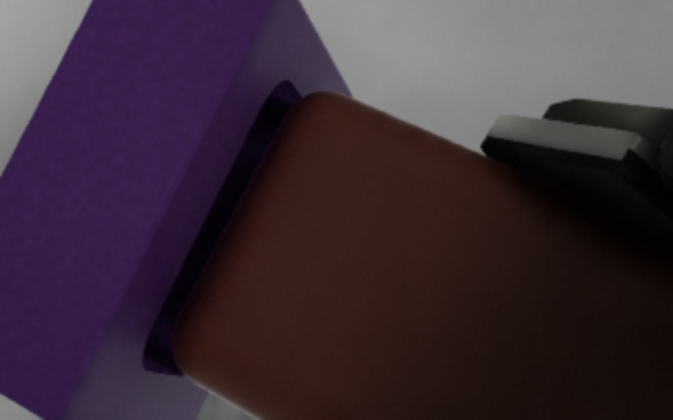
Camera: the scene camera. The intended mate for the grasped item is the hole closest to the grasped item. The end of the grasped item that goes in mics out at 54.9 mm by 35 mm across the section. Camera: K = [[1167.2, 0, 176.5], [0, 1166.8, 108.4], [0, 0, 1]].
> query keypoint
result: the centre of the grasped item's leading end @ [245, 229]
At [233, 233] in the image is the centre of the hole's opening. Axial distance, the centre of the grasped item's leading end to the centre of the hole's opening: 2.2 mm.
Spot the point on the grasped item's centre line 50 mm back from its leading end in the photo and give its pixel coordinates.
[509, 362]
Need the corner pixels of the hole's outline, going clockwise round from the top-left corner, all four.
[281, 67], [318, 121], [192, 378], [131, 368]
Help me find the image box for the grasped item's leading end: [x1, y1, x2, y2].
[157, 87, 321, 358]
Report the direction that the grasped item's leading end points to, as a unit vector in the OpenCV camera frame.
[-0.83, -0.39, 0.40]
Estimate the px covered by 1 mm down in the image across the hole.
5.5
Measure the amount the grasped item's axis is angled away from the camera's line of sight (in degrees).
72 deg
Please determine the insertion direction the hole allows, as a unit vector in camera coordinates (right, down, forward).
[-0.85, -0.38, 0.37]
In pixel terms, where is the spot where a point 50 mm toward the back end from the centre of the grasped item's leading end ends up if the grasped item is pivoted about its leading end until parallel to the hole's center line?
[512, 358]
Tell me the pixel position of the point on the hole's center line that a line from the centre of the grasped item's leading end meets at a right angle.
[244, 238]
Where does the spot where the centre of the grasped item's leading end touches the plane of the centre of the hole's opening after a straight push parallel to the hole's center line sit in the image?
[235, 224]
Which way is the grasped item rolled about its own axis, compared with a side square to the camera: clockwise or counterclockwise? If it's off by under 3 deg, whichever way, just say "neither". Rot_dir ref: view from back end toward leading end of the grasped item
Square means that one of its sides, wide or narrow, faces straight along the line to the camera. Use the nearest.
clockwise
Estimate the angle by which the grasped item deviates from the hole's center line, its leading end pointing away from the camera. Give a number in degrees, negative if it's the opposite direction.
1
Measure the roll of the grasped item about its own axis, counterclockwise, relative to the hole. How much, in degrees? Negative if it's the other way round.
-3
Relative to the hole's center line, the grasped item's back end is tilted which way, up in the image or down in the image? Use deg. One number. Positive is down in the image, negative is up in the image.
1
